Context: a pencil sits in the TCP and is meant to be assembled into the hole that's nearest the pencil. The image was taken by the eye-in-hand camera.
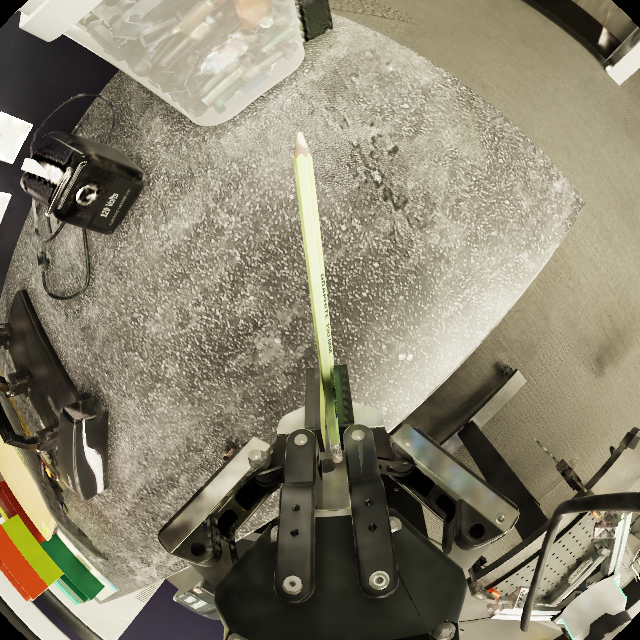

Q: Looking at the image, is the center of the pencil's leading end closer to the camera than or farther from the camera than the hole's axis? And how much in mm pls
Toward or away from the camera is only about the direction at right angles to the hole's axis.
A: 1 mm farther

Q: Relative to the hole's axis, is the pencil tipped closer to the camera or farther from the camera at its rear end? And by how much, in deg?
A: 0 degrees

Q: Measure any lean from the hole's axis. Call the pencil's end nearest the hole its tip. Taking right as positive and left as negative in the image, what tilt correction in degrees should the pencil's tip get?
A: 4°

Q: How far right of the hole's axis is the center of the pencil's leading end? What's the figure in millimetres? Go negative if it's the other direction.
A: 8

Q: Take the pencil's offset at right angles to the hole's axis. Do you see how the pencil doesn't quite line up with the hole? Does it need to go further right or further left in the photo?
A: It needs to go further left.

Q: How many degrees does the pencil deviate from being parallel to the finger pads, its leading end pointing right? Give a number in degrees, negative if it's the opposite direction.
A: 0

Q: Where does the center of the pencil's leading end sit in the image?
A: (337, 459)

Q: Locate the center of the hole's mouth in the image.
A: (327, 465)

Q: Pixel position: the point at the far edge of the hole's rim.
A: (325, 458)

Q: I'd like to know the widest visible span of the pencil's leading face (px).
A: 10

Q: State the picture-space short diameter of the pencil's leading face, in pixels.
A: 8

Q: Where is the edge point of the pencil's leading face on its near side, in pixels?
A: (338, 463)

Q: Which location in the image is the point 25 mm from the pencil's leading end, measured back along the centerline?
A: (334, 434)

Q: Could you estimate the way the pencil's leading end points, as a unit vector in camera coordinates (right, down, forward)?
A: [0.10, 0.90, 0.43]

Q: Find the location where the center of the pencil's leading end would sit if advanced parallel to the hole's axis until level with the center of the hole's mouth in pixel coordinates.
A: (337, 461)

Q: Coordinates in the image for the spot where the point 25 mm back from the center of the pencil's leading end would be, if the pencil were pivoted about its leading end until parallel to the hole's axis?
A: (332, 435)

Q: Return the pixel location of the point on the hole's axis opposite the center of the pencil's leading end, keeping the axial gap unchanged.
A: (326, 463)
